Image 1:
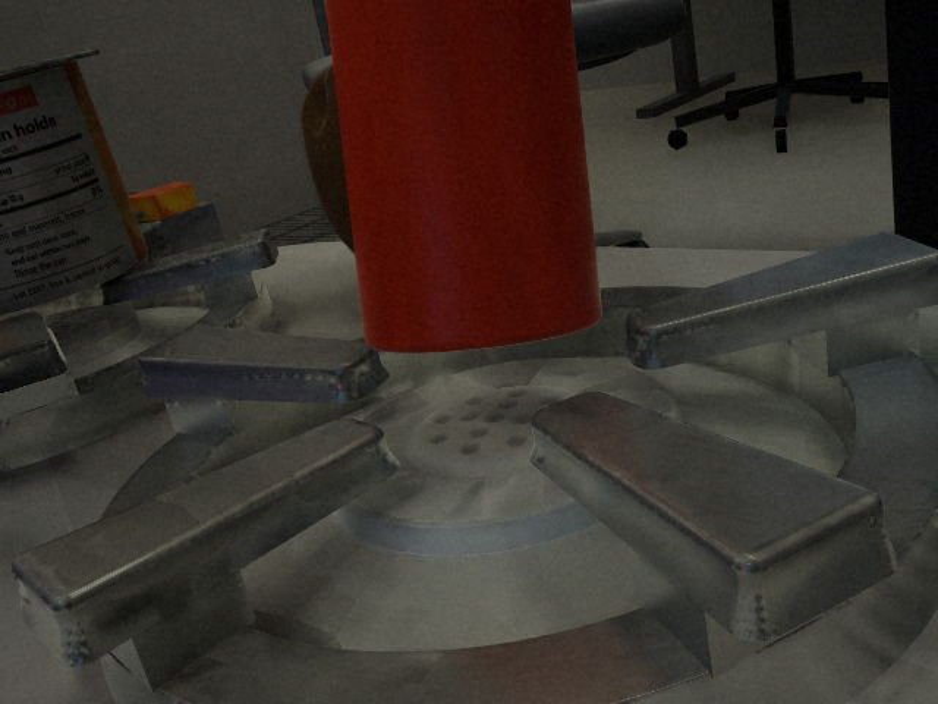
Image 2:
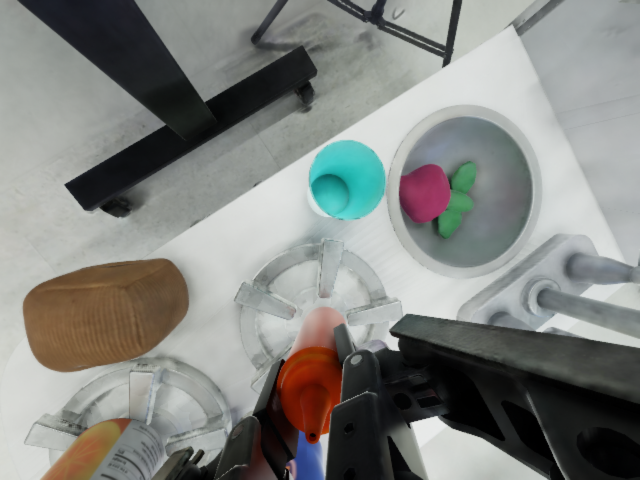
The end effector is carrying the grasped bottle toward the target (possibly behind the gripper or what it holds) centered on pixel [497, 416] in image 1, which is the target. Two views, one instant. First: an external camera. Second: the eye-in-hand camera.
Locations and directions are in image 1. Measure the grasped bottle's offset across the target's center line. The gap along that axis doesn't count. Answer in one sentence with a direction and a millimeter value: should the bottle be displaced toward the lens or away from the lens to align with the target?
It should be displaced 3 mm away from the lens.
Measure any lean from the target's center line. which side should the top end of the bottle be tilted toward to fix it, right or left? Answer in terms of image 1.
left
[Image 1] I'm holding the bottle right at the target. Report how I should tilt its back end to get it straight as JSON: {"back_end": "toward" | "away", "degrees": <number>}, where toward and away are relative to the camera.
{"back_end": "toward", "degrees": 13}
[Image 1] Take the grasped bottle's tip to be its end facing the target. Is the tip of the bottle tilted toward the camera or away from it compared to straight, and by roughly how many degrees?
Toward the camera, 13°
